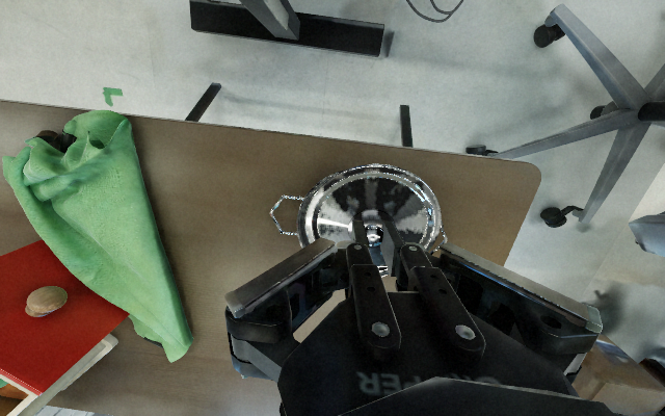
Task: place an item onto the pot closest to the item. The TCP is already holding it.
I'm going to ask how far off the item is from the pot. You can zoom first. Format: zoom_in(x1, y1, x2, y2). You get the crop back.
zoom_in(210, 100, 490, 380)
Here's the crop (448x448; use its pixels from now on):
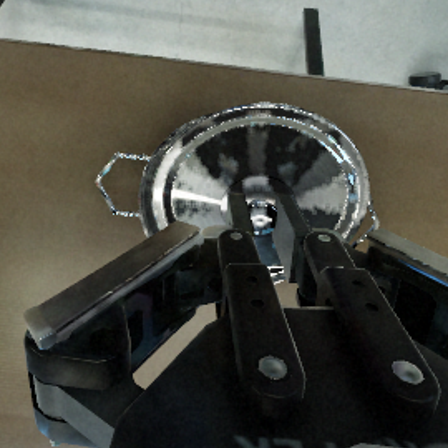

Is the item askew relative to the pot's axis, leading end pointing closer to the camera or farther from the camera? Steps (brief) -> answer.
If it were straight, the item would be seen about 26° from end-on
It's seen about 35° from end-on
Its tail end leans 35 - 26 = 9° farther from the camera, so its leading end points closer to the camera
Answer: closer

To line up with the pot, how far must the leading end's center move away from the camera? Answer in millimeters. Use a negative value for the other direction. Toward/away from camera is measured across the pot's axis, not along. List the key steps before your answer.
Leading end at (257, 203), pot at (236, 208)
Gap along the axis ≈ 10.0 mm
Pushed straight on, it lands at (255, 194)
Its miss has a component of 12.1 px closer to the camera
Scale that way ≈ 1.82 px/mm
Offset = 12.1 / 1.82 = 6.6 mm
Answer: +6.6
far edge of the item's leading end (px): (265, 279)
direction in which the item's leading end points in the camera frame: [0.07, -0.51, 0.86]
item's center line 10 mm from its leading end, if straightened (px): (259, 213)
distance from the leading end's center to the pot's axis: 12.3 mm
